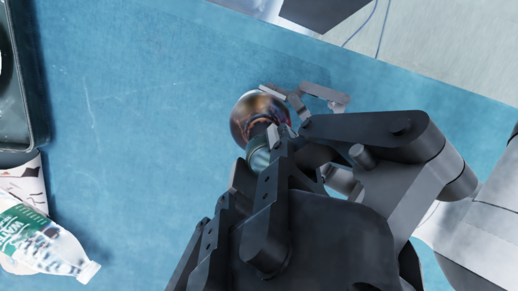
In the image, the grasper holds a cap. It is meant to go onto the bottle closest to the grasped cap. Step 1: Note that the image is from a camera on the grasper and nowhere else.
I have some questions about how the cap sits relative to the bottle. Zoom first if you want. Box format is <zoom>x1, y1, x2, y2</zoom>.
<zoom>210, 90, 310, 190</zoom>
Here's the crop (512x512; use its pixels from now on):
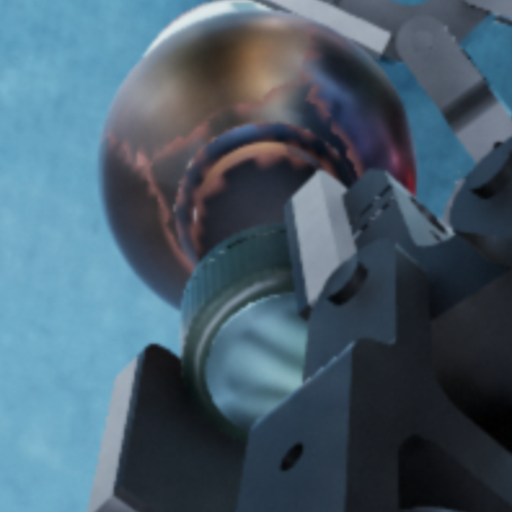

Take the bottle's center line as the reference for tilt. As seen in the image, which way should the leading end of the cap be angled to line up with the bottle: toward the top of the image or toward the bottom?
bottom

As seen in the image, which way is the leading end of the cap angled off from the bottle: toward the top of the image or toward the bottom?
top

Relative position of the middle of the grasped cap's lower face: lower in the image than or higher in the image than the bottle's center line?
Lower

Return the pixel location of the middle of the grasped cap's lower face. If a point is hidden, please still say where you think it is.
[279, 309]

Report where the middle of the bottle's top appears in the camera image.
[272, 232]

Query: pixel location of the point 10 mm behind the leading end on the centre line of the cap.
[287, 345]

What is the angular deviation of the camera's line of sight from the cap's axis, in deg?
31

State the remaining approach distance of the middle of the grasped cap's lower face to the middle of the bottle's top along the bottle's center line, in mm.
Unclear when looking along the axis: about 12 to 31 mm. A side view would settle it.

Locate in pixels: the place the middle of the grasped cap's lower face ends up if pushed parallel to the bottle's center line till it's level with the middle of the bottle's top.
[271, 275]
